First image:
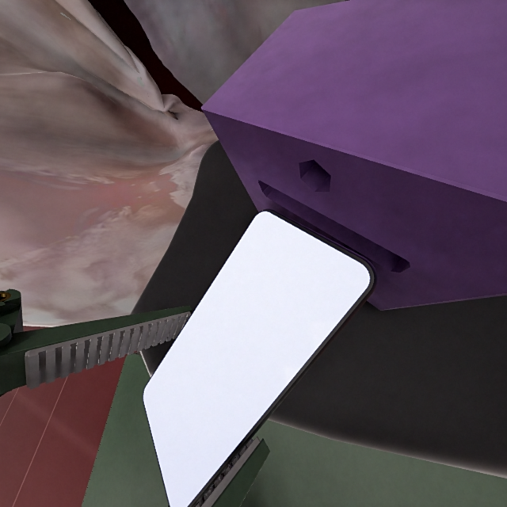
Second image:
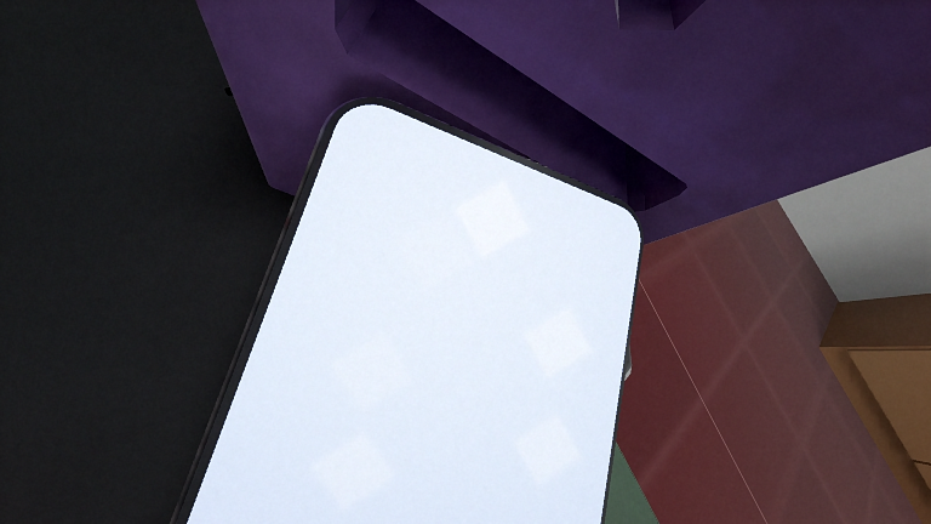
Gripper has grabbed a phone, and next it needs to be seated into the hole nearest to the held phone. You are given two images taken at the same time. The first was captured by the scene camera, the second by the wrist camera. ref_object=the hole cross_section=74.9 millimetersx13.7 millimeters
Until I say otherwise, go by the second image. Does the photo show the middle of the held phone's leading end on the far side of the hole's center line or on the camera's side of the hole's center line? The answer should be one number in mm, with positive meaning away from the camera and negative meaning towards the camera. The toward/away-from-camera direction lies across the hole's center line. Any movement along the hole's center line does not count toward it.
6
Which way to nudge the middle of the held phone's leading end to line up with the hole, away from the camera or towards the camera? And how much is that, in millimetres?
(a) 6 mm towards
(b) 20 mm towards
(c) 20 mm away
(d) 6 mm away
a
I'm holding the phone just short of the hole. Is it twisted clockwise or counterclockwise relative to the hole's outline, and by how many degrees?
Counterclockwise, 5 degrees.
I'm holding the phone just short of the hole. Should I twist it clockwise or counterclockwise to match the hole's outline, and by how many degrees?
Clockwise, 5 degrees.
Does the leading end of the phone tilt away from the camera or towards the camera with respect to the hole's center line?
Towards
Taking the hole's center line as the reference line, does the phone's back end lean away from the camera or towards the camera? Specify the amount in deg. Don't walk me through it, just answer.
Away, 13 degrees
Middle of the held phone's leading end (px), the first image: (312, 230)
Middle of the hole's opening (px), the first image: (315, 218)
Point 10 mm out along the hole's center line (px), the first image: (300, 234)
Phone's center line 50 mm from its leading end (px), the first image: (256, 308)
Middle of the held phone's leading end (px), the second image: (512, 159)
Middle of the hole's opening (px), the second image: (534, 125)
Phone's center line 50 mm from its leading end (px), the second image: (453, 402)
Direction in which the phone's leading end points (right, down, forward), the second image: [0.24, -0.95, 0.17]
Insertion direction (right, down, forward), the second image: [0.20, -0.90, 0.39]
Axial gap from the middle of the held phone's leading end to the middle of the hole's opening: 3 mm
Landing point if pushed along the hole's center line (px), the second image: (513, 150)
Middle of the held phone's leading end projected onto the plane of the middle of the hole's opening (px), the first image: (315, 226)
